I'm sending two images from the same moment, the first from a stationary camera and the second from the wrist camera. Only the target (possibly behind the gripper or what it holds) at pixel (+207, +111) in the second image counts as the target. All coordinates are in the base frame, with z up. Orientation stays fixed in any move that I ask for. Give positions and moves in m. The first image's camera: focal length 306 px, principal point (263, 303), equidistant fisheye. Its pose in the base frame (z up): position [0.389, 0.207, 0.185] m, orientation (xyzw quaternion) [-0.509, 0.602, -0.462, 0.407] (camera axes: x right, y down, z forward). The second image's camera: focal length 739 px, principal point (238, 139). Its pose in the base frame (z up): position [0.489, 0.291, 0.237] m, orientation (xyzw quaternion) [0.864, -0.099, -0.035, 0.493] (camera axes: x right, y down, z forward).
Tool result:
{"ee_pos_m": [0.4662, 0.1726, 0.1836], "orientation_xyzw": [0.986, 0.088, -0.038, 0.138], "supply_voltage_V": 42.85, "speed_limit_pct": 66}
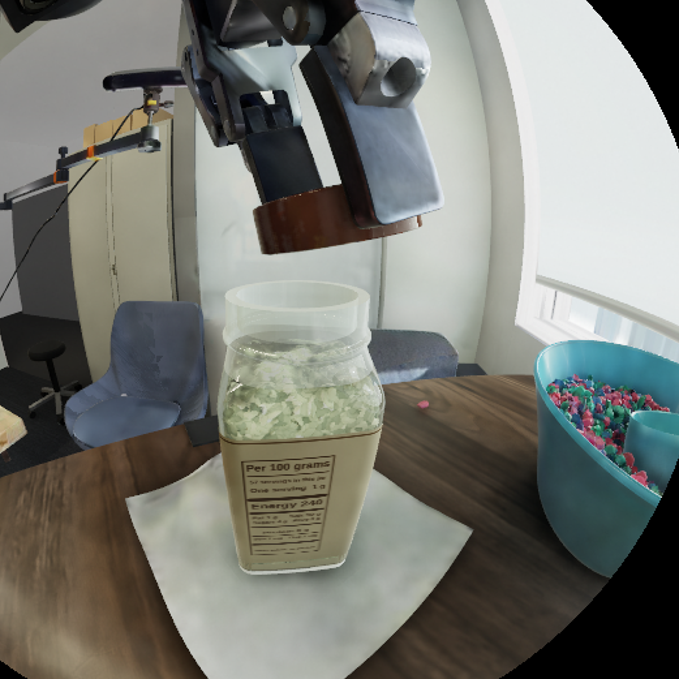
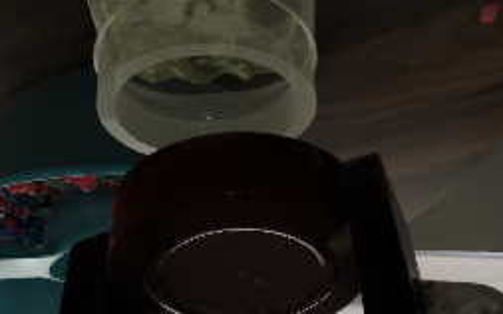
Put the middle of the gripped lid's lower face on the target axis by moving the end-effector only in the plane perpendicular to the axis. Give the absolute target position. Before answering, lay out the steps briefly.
Now at [0.4662, 0.1726, 0.1836]
Move by [-0.0023, 0.0132, 0.0000]
x: 0.4662 - 0.0023 = 0.4639
y: 0.1726 + 0.0132 = 0.1858
z: 0.1836 + 0.0000 = 0.1836
Final answer: [0.4639, 0.1858, 0.1836]
